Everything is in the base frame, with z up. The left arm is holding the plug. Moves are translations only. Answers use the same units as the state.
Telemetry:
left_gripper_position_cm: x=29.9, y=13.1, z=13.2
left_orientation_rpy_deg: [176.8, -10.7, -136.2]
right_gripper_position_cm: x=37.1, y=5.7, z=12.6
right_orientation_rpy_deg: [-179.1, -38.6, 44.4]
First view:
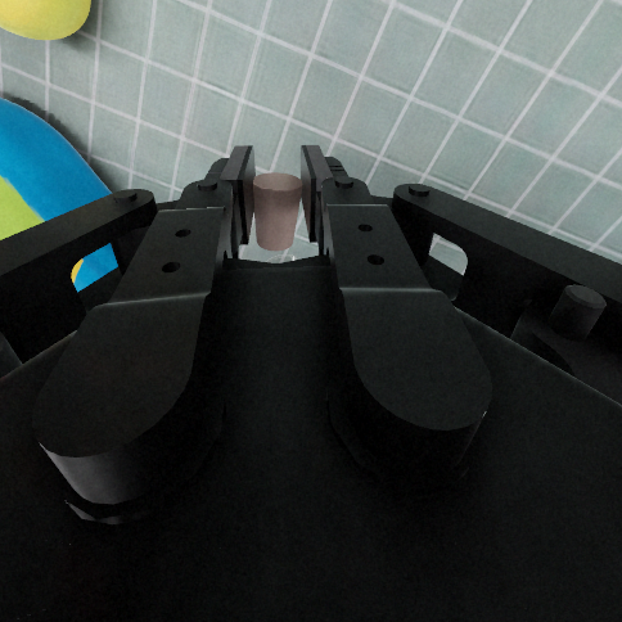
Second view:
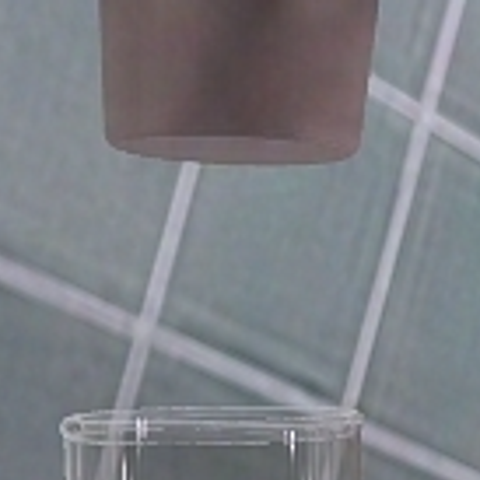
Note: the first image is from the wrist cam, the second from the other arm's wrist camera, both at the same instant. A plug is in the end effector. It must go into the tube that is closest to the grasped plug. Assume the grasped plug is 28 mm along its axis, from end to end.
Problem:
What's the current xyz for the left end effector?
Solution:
x=29.9, y=13.1, z=13.2
